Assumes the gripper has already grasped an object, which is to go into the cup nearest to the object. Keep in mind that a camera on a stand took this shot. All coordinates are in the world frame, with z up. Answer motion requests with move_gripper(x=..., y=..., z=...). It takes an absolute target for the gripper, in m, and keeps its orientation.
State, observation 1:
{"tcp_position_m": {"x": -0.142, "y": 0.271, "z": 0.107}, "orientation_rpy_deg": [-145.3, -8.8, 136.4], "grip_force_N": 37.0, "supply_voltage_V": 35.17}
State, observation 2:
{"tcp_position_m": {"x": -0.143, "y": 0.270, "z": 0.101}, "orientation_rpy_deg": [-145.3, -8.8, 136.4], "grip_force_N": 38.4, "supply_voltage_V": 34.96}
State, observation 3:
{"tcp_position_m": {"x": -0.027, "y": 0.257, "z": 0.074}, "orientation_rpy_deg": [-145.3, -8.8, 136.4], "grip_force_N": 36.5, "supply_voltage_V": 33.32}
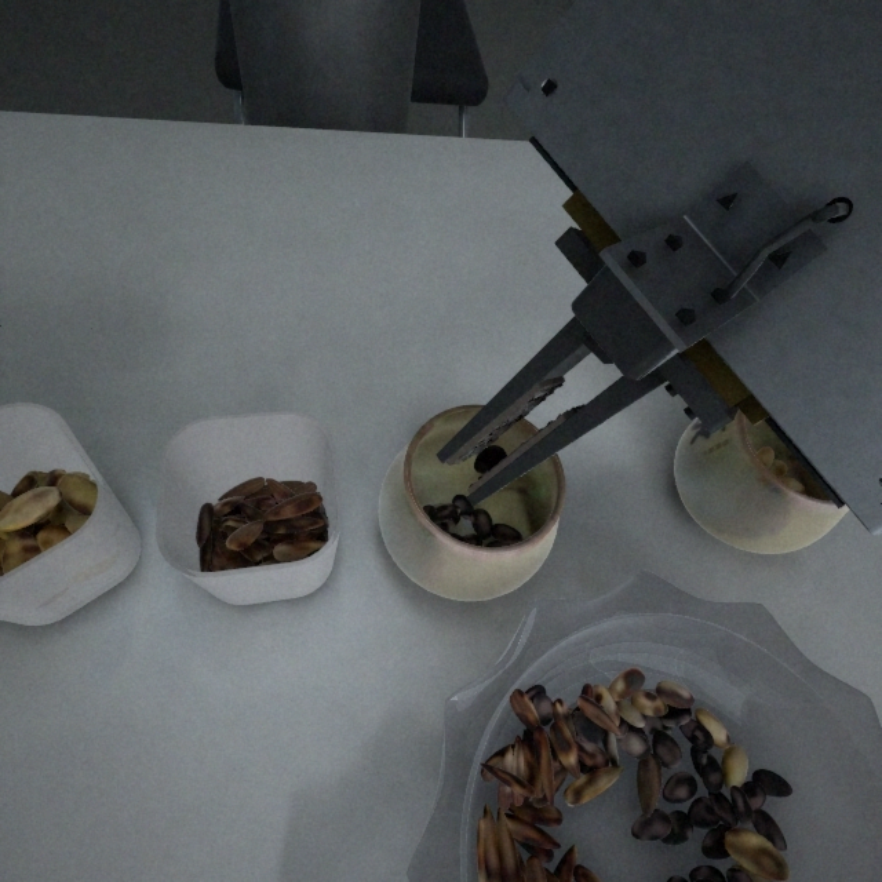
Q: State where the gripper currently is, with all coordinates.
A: {"x": -0.027, "y": 0.257, "z": 0.074}
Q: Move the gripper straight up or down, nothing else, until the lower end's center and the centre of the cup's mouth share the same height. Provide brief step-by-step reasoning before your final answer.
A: Now at {"x": -0.027, "y": 0.257, "z": 0.074}
Move by {"x": 0.000, "y": 0.000, "z": -0.006}
x: -0.027 + 0.000 = -0.027
y: 0.257 + 0.000 = 0.257
z: 0.074 - 0.006 = 0.068
=> move_gripper(x=-0.027, y=0.257, z=0.068)
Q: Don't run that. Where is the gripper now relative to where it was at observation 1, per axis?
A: {"x": 0.115, "y": -0.014, "z": -0.033}
